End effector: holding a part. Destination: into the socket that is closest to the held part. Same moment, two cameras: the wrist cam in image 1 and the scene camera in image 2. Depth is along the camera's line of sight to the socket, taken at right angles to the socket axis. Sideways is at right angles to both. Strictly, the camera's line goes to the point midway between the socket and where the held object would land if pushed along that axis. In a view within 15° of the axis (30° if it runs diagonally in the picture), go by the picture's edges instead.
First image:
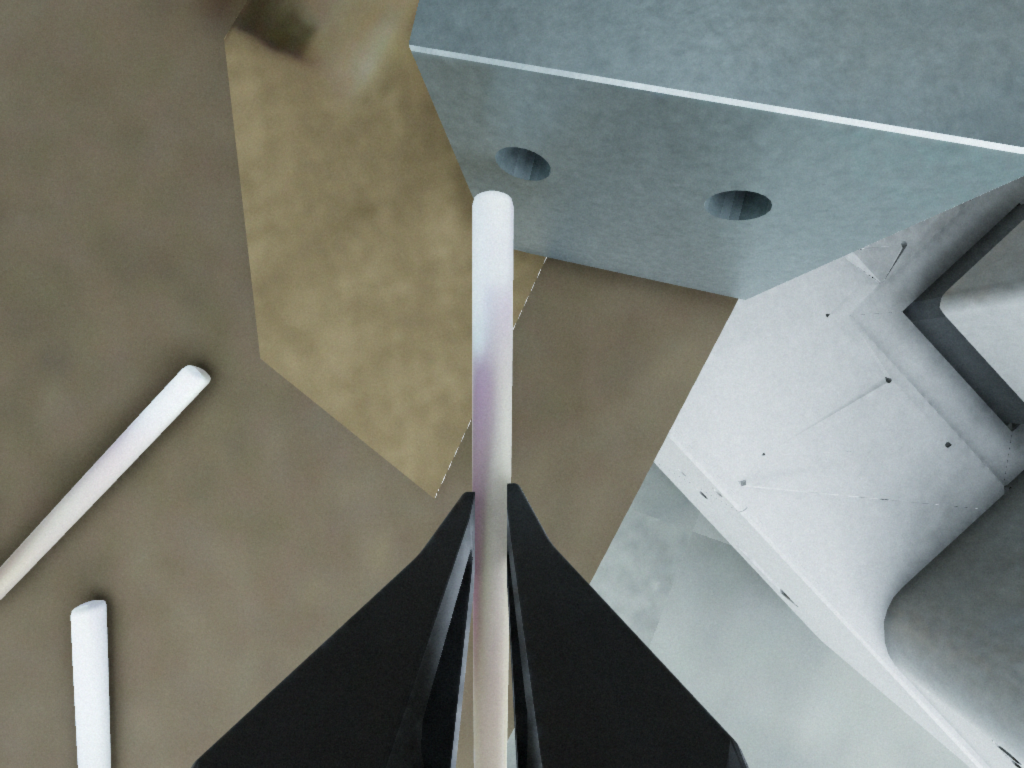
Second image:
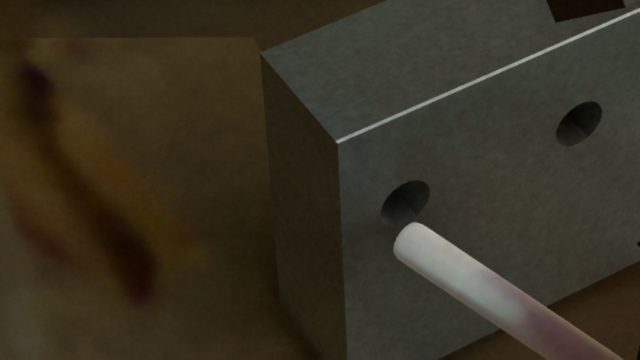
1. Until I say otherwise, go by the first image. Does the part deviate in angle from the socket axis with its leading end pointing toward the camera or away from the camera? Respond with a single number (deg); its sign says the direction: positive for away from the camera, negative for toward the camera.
+5

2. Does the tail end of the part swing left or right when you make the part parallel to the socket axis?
Left

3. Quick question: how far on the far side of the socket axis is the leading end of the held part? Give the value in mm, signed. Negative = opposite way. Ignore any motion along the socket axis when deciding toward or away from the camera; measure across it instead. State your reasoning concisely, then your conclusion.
The first image: leading end at (492, 198), socket at (523, 164)
The second image: leading end at (405, 238), socket at (405, 203)
Let g be the gap along the axis, d the offset away from the first image's camera, and s the offset to the right in the first image
s ≈ -6.1 mm
In the first image it looks 10.4 mm out along the axis: 0.89 g + 0.46 d + 0.01 s = 10.4
In the second image it looks -6.4 mm across the axis (right is positive): -0.64 d + 0.77 s = -6.4
Solving: g = 10.4 mm, d = 2.7 mm
=> +2.7

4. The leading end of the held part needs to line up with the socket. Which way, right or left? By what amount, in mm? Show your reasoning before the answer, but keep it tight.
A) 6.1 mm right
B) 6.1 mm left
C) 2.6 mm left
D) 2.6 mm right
Leading end at (492, 198), socket at (523, 164)
Gap along the axis ≈ 10.4 mm
Pushed straight in, it lands at (501, 163)
Its miss has a component of 21.3 px left
Scale that way ≈ 3.51 px/mm
Offset = 21.3 / 3.51 = 6.1 mm
=> A
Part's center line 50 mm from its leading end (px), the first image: (492, 369)
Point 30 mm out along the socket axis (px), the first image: (497, 267)
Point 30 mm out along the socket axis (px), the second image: (463, 270)
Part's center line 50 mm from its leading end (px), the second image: (541, 329)
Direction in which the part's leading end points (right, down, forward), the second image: [-0.70, -0.47, 0.54]
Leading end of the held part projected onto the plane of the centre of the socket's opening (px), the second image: (385, 215)

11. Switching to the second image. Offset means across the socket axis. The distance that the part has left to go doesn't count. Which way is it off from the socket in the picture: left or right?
Left
